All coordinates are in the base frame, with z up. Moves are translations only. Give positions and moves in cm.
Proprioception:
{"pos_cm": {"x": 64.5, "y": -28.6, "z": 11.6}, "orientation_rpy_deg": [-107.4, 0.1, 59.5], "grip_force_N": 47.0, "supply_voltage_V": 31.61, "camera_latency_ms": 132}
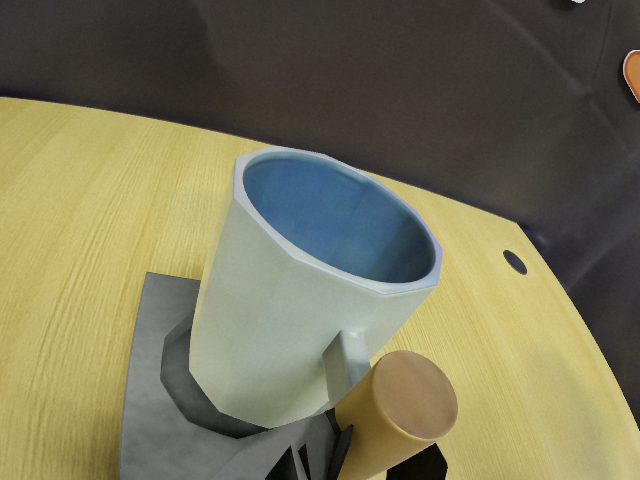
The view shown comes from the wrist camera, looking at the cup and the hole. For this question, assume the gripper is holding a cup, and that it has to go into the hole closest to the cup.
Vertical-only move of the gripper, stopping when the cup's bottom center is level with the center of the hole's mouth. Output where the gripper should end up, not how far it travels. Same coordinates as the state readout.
{"x": 64.5, "y": -28.6, "z": 10.2}
